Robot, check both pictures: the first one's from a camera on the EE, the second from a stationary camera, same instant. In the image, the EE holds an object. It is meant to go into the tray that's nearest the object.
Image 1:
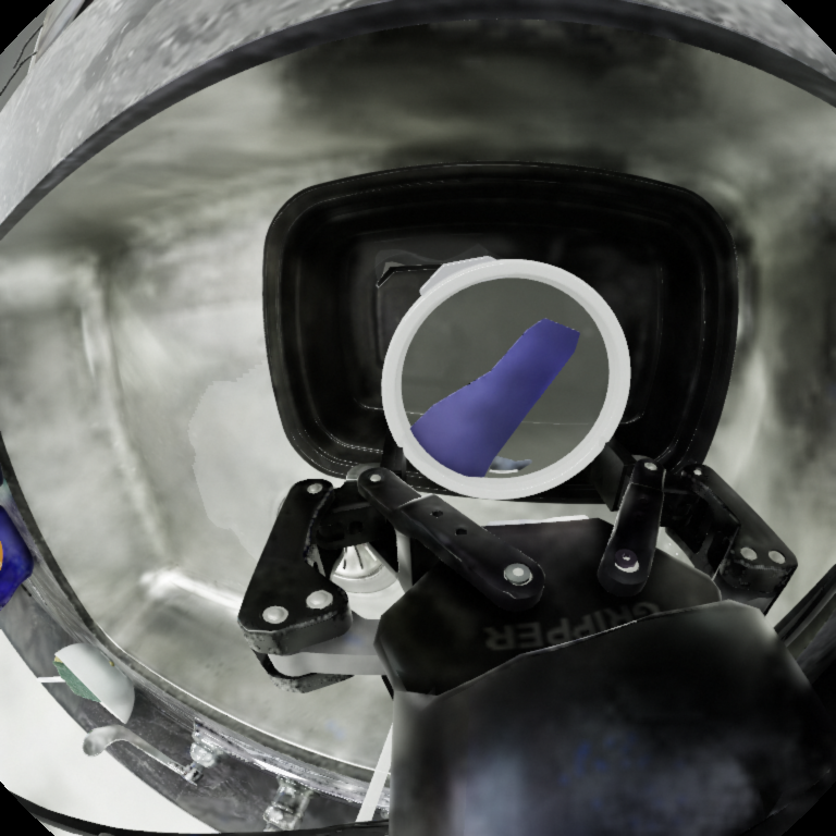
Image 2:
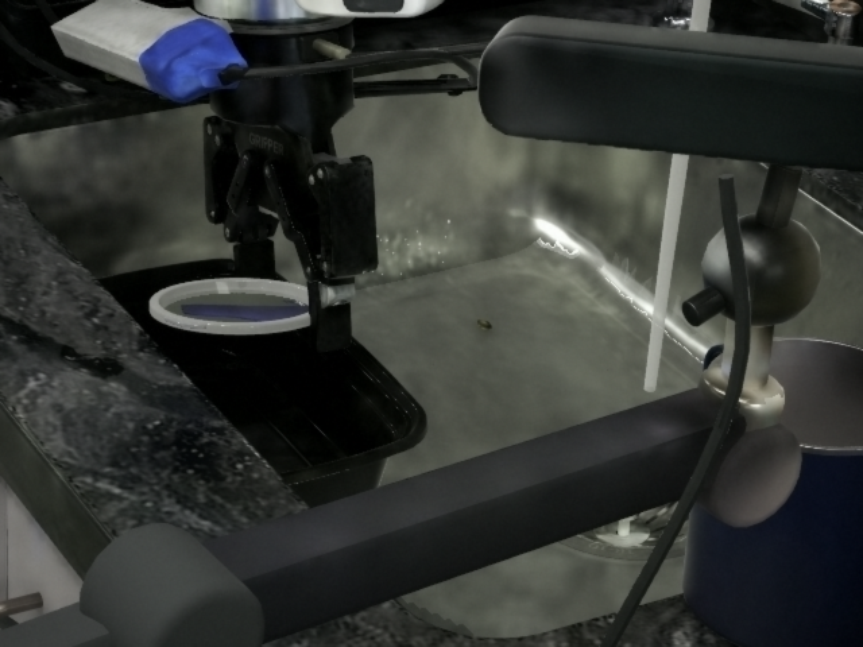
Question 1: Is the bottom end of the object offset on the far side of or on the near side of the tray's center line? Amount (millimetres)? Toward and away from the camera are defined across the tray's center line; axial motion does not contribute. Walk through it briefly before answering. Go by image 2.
Leading end at [242, 313], tray at [222, 363]
Gap along the axis ≈ 24.0 mm
Pushed straight in, it lands at [241, 353]
Its miss has a component of 10.0 px to the far side
Scale that way ≈ 0.94 px/mm
Offset = 10.0 / 0.94 = 10.6 mm
=> Far side, 10.6 mm

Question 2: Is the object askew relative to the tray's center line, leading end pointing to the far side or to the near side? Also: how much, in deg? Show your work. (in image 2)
If it were straight, the object would be seen about 61° from end-on
It's seen about 74° from end-on
Its back end leans 74 - 61 = 13° to the far side, so its leading end points to the near side
=> Near side, 13 degrees

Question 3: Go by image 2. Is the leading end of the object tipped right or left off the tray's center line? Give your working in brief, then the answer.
Leading end at [242, 313]
10 mm back along its center line: [242, 295]
If it were straight, that would be at [243, 297]
The difference has a component of 0.6 px left
At about 1.92 px/mm, that's 0.6 / 1.92 = 0.3 mm
Its back end leans asin(0.3 / 10) = 2° that way, so its leading end points right
=> Right
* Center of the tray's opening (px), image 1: [495, 342]
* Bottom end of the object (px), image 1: [505, 391]
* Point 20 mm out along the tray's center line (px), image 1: [493, 352]
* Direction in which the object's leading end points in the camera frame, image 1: [0.02, -0.43, 0.90]
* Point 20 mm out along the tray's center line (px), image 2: [223, 329]
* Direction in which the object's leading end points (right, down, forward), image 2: [-0.02, 0.96, 0.27]
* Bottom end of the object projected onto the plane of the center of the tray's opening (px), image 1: [506, 374]

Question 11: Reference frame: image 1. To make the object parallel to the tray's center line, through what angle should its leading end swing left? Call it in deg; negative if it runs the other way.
-12
